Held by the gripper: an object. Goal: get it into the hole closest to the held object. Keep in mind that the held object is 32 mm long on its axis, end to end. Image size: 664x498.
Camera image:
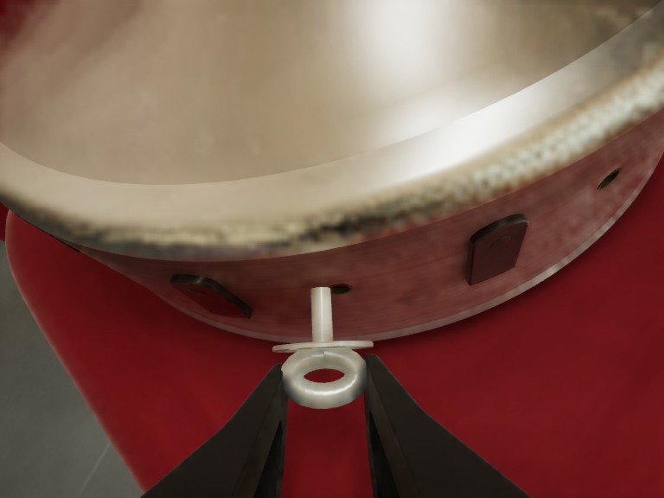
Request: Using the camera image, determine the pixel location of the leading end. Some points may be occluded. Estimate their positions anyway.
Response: (320, 288)
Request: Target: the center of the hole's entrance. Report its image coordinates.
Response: (339, 289)
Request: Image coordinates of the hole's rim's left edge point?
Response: (329, 290)
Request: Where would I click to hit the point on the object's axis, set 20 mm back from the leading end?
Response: (323, 362)
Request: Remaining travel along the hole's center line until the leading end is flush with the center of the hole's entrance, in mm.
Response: 2.7 mm
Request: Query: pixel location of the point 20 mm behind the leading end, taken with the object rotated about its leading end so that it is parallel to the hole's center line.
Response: (324, 360)
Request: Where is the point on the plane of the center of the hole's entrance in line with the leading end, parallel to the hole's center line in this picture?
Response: (320, 279)
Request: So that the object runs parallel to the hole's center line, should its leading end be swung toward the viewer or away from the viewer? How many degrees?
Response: 12° away
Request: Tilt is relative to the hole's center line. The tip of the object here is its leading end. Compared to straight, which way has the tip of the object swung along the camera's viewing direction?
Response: Toward the camera
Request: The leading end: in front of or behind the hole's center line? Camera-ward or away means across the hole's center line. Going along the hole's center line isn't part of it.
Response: In front
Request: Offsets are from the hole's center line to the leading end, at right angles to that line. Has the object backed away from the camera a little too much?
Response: No
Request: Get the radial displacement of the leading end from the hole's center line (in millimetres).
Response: 10.3
